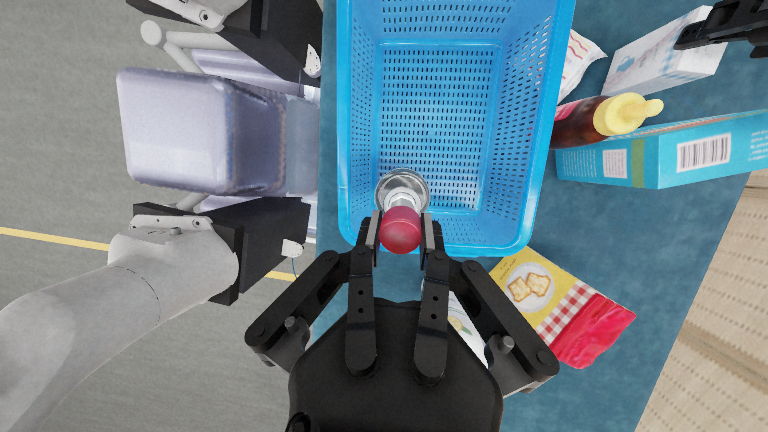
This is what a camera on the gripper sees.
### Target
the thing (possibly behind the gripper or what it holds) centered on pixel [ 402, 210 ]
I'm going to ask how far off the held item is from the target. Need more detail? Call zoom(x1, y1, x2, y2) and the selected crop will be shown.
zoom(340, 170, 440, 270)
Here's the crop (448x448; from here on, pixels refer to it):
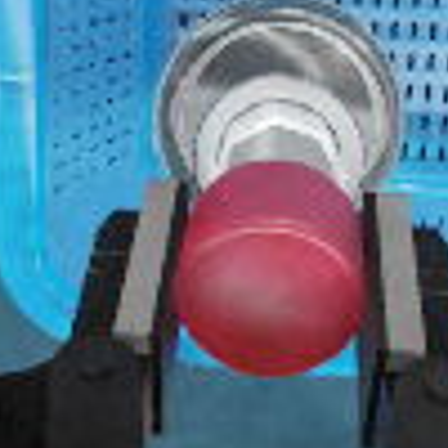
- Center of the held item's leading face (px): (274, 237)
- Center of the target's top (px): (278, 182)
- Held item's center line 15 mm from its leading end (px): (270, 284)
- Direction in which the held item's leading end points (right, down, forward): [0.10, -0.47, 0.88]
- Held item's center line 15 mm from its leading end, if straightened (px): (273, 261)
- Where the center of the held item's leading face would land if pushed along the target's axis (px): (274, 223)
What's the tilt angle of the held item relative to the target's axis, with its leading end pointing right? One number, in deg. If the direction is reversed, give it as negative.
2
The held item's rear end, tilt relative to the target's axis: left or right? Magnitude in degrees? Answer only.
2° left
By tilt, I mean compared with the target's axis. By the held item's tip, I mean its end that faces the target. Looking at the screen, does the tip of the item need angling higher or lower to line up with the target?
Lower
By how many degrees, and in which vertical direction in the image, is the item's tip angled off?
15° up
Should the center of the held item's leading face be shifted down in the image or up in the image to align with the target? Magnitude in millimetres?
7.5 mm up
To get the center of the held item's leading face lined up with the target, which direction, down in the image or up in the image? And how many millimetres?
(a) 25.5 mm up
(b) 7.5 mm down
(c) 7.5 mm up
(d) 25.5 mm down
c
